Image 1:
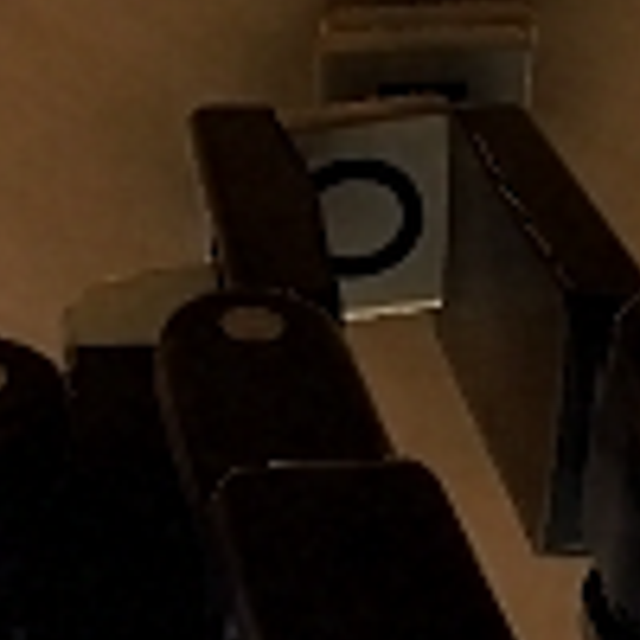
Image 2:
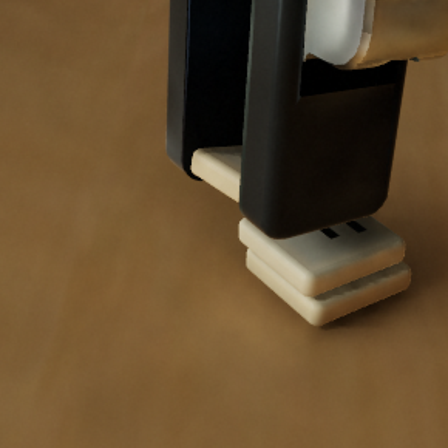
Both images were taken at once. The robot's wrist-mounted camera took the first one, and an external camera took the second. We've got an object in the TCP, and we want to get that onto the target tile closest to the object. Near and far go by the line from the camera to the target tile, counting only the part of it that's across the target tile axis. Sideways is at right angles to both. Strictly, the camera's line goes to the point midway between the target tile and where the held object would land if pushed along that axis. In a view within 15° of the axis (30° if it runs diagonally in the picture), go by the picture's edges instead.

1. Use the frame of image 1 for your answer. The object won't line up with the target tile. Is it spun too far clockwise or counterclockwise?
It's spun 6° too far counterclockwise.

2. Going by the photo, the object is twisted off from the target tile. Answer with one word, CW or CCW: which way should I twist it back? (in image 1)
CW

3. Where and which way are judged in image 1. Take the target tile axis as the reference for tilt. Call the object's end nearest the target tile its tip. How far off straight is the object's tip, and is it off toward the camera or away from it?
9°, away from the camera

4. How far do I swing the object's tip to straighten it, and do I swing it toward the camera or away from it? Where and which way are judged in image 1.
9°, toward the camera

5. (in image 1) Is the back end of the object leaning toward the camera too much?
Yes

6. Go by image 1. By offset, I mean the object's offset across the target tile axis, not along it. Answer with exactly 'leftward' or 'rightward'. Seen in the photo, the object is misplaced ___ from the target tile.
leftward

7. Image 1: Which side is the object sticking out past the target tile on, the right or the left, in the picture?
left

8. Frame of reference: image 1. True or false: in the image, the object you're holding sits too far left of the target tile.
True
